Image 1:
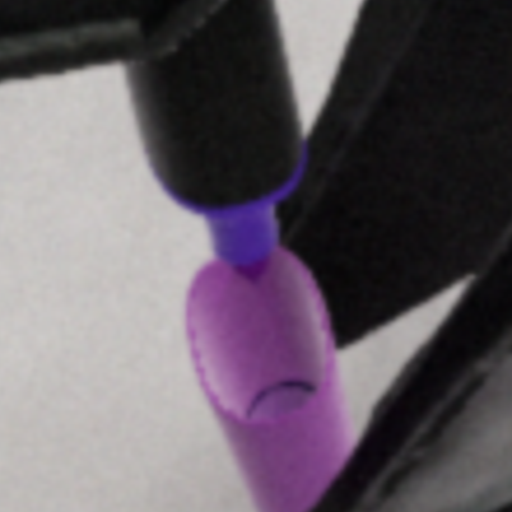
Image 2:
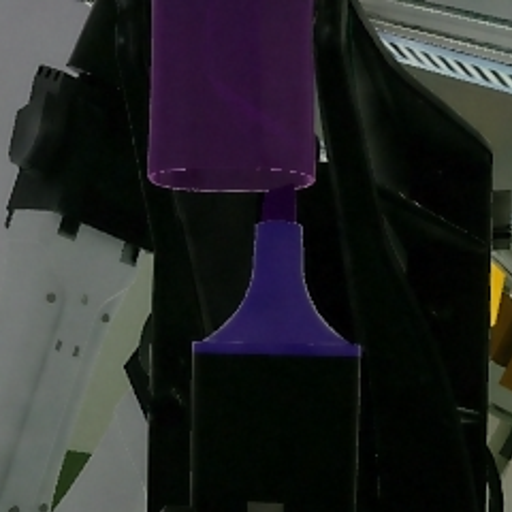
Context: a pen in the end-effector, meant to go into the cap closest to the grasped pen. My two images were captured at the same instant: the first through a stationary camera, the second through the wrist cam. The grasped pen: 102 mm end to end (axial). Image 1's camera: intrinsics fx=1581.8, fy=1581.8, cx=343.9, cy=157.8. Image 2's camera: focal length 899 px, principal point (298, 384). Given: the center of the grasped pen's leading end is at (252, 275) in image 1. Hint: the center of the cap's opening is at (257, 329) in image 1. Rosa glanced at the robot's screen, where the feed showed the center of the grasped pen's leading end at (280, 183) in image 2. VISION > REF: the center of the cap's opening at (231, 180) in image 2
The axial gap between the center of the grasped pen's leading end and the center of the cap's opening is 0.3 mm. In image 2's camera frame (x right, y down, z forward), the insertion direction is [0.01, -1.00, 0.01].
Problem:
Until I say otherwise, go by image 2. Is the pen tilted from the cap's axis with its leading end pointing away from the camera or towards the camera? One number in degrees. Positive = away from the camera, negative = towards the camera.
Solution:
-3

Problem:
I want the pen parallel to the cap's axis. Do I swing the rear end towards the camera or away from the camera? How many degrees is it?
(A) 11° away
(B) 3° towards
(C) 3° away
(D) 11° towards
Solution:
B

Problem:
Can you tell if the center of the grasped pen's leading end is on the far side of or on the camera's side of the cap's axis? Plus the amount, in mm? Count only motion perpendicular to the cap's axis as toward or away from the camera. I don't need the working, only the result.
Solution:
far side, 0.2 mm

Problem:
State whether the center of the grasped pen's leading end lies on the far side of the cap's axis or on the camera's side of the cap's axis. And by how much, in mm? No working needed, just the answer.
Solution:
far side, 0.2 mm

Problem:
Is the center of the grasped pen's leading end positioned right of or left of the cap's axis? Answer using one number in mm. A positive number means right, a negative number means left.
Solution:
7.9

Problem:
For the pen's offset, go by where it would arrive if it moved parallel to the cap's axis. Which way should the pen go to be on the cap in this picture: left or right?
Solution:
left
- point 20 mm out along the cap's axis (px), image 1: (221, 218)
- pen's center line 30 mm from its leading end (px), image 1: (211, 98)
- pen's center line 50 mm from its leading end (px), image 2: (274, 489)
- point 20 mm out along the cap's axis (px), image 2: (229, 303)
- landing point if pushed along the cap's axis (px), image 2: (280, 181)
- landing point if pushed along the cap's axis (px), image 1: (253, 277)
